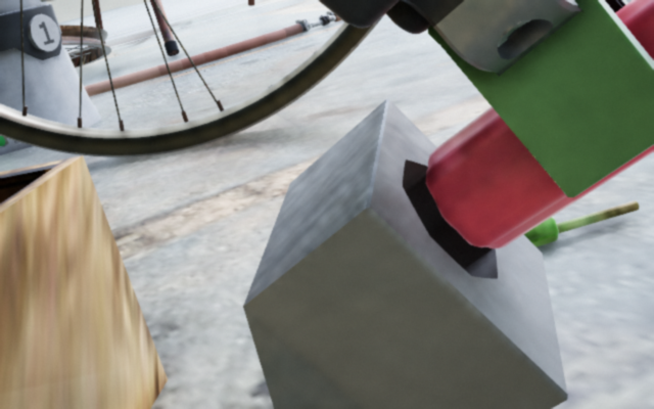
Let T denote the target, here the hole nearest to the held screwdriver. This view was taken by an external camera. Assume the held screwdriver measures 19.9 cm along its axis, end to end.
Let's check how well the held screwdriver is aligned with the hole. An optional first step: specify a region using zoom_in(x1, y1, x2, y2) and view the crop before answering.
zoom_in(320, 90, 570, 340)
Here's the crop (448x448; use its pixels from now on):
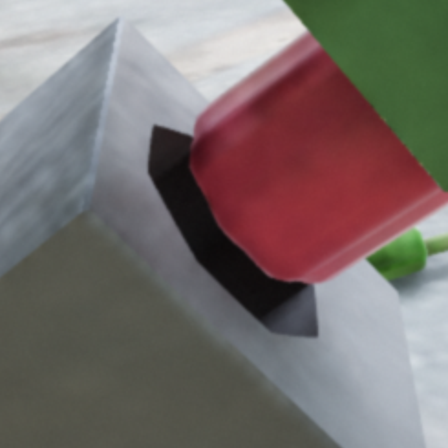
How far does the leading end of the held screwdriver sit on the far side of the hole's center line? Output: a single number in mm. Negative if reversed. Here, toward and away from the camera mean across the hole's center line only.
2.0
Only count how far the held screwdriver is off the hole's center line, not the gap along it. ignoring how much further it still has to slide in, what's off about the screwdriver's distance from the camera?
it's too far
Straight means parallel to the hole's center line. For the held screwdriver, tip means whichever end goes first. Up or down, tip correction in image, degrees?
Down 2°
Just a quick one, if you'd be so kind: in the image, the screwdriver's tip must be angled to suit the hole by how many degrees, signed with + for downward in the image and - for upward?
+2°
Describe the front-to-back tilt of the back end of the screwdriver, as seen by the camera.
Leaning toward the camera
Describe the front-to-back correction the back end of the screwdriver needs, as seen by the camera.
Leaning away from the camera
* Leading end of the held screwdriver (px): (245, 208)
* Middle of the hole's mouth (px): (235, 230)
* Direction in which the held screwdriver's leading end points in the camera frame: [-0.69, 0.54, 0.49]
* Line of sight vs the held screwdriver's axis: 68 degrees
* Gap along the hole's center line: 1.9 mm
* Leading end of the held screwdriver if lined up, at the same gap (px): (248, 220)
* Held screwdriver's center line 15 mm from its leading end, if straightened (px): (350, 129)
